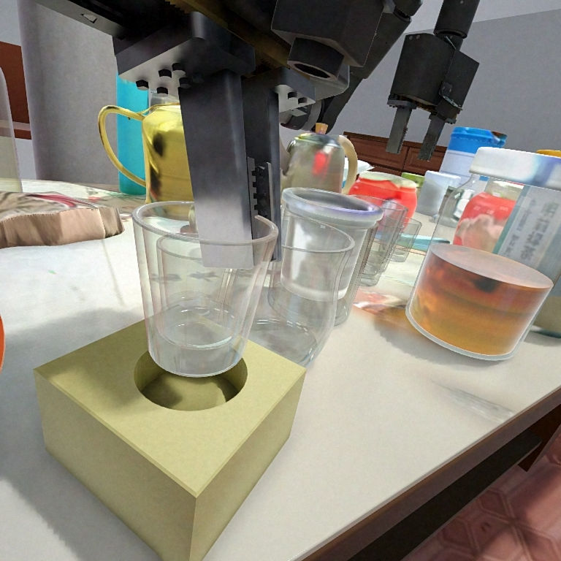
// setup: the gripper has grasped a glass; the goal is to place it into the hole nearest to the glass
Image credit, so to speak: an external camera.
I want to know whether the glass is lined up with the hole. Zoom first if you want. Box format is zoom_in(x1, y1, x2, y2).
zoom_in(0, 140, 340, 480)
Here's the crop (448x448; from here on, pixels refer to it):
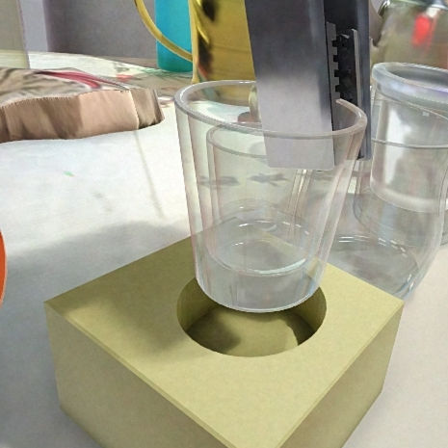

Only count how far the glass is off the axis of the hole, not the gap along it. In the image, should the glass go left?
Yes

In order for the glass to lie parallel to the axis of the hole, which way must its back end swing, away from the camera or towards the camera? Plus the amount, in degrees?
0°

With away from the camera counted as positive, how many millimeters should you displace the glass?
-9.0 mm

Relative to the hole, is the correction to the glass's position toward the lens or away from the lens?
Toward the lens

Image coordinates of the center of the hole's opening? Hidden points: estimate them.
(254, 301)

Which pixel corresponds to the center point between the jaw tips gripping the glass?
(320, 160)

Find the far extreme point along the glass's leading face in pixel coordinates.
(263, 240)

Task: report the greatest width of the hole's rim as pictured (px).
150 px

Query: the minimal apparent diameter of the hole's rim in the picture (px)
97 px

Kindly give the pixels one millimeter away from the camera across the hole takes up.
2.3

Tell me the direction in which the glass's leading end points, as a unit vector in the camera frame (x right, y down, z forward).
[-0.17, 0.90, 0.40]

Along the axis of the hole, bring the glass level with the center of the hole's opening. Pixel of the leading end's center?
(260, 282)

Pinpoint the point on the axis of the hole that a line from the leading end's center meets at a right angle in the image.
(255, 291)
